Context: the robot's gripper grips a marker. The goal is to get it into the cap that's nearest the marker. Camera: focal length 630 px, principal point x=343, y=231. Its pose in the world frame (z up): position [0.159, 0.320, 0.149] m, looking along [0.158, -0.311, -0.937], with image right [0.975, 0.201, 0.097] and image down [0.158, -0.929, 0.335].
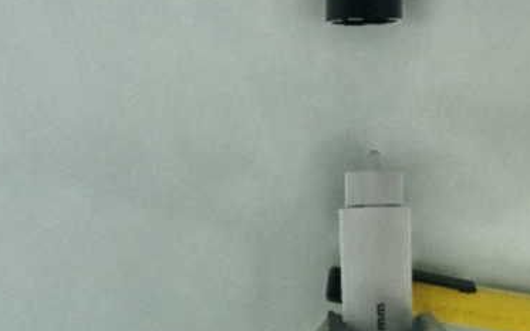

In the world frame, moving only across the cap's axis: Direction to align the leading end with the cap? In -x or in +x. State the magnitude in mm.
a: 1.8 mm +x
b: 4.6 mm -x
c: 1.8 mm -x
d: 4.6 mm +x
c
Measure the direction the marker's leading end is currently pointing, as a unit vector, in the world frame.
[-0.19, 0.92, -0.34]
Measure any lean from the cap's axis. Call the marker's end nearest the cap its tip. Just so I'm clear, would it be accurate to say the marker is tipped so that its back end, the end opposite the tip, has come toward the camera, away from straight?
Yes
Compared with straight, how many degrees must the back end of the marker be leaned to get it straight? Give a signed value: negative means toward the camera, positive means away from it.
+14°
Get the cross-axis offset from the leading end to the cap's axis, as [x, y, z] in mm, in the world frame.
[-1.8, -0.2, 2.0]
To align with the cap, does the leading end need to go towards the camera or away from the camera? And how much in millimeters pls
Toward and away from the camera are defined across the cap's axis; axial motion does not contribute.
Can't tell exactly from this view: somewhere between 13.0 mm towards and 2.0 mm away. A closer look or another angle would help.
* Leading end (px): x=373, y=149
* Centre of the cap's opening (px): x=364, y=22
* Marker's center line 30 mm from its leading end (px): x=378, y=284
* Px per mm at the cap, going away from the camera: 0.4
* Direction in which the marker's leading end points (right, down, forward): [-0.03, -1.00, 0.01]
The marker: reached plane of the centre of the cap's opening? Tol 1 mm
No
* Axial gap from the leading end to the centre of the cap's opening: 26.9 mm
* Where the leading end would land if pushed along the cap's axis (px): x=371, y=22
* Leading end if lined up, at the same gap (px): x=367, y=150
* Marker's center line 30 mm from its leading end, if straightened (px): x=376, y=278
